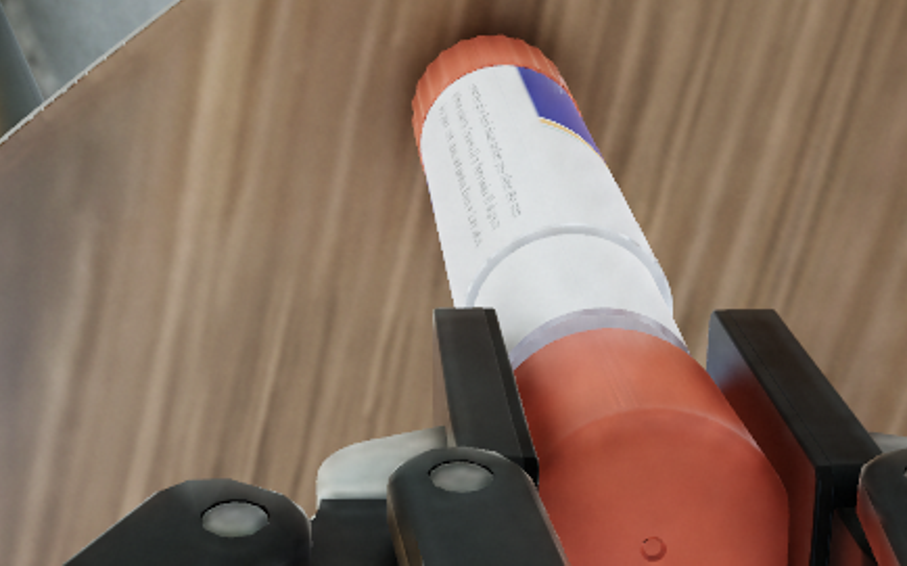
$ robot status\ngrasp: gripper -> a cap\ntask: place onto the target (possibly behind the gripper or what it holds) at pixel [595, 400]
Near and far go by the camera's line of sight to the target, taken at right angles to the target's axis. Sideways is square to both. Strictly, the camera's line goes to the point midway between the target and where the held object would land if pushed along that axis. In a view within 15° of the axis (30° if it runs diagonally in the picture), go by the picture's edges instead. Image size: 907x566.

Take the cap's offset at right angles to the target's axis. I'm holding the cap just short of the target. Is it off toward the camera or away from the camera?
It's off away from the camera.
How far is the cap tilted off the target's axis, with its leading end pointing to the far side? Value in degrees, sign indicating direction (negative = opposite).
11
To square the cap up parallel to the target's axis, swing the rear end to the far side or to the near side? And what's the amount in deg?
far side, 11°
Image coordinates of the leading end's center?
[607, 446]
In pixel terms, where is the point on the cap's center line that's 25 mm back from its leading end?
[651, 545]
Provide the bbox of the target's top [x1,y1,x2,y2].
[491, 308, 700, 489]
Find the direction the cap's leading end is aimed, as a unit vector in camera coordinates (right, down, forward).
[0.05, -0.17, 0.98]
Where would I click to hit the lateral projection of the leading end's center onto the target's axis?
[604, 423]
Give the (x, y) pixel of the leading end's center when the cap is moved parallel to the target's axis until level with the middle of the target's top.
[599, 423]
